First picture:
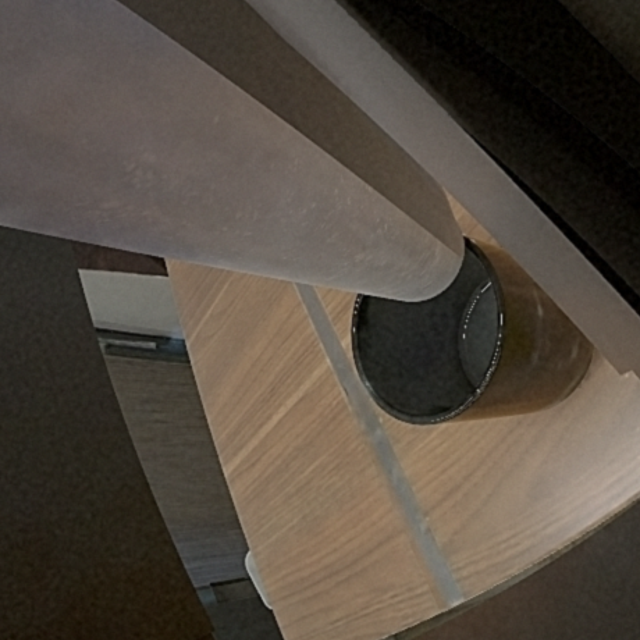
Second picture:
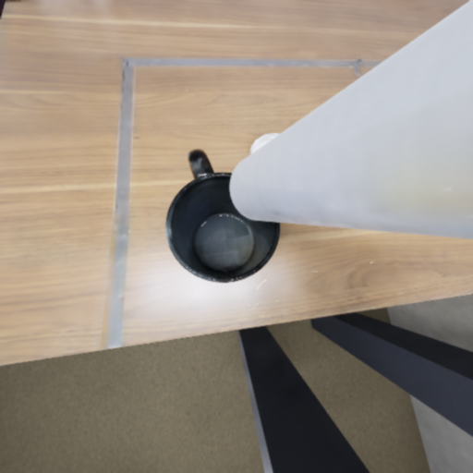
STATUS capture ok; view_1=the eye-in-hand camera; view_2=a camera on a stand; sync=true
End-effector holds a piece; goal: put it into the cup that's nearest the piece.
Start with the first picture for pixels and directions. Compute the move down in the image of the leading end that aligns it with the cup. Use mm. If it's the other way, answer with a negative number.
+32.7
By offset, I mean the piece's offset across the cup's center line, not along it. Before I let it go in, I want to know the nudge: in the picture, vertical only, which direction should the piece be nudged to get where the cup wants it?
Down
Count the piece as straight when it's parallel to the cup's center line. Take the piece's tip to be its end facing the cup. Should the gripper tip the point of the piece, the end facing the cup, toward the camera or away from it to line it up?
Toward the camera
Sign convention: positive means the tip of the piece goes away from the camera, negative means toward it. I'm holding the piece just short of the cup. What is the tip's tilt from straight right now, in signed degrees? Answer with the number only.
27.6
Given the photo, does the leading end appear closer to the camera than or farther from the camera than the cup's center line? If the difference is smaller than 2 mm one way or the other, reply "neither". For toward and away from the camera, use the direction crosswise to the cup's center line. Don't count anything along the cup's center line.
neither
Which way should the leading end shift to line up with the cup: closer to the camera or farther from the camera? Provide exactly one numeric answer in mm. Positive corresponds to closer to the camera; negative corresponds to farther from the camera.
-1.0
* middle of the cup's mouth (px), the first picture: [417, 325]
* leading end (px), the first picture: [413, 249]
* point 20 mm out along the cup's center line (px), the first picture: [388, 321]
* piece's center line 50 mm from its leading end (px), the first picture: [380, 230]
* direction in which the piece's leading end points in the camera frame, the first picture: [0.36, 0.13, 0.92]
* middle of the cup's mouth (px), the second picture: [224, 223]
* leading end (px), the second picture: [257, 189]
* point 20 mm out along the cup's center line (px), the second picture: [224, 214]
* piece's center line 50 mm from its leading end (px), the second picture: [316, 174]
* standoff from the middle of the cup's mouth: 14.3 mm
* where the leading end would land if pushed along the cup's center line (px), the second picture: [253, 198]
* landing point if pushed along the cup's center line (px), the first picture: [433, 255]
